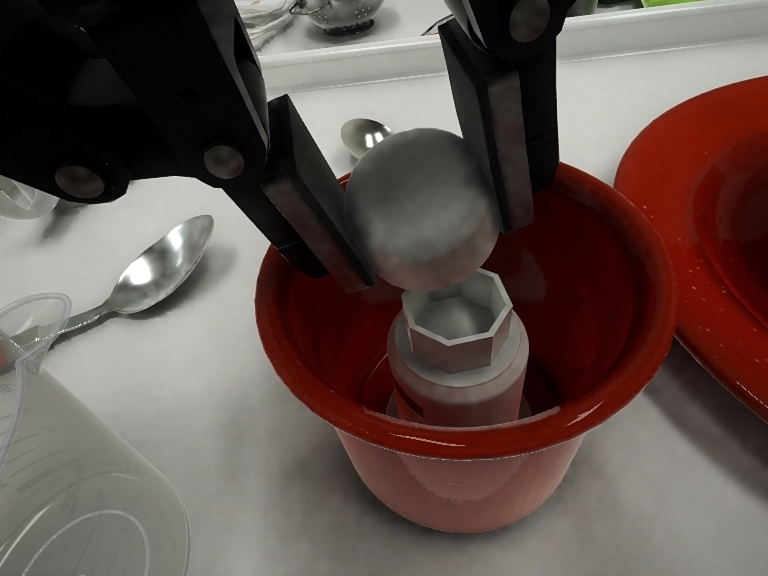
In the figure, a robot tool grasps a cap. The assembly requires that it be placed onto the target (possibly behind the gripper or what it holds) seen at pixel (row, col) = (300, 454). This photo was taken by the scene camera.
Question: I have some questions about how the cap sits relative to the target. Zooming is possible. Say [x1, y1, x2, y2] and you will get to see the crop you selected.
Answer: [300, 40, 660, 400]
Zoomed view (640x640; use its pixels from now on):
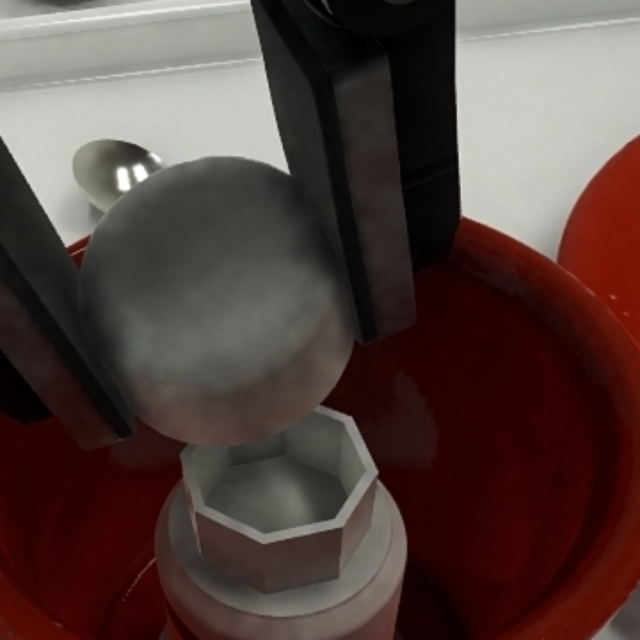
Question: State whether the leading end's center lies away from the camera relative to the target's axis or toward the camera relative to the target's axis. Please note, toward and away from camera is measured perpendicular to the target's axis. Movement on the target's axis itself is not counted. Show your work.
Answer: Leading end at (225, 325), target at (274, 462)
Gap along the axis ≈ 17.5 mm
Pushed straight on, it lands at (232, 419)
Its miss has a component of 44.8 px away from the camera
Scale that way ≈ 5.4 px/mm
Offset = 44.8 / 5.4 = 8.3 mm
=> away
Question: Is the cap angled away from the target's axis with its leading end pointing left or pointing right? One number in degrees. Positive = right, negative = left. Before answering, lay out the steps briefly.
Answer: Leading end at (225, 325)
10 mm back along its center line: (209, 287)
If it were straight, that would be at (220, 259)
The difference has a component of 12.1 px left
At about 8.65 px/mm, that's 12.1 / 8.65 = 1.4 mm
Its back end leans asin(1.4 / 10) = 8° that way, so its leading end points right
=> +8
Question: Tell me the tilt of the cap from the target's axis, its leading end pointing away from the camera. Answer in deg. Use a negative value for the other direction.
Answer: +23
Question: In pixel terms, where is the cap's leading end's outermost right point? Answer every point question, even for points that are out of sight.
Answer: (356, 308)
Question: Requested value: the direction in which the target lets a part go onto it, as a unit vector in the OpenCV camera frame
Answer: [0.13, 0.66, 0.74]
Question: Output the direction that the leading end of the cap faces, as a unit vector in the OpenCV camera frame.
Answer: [0.27, 0.30, 0.91]
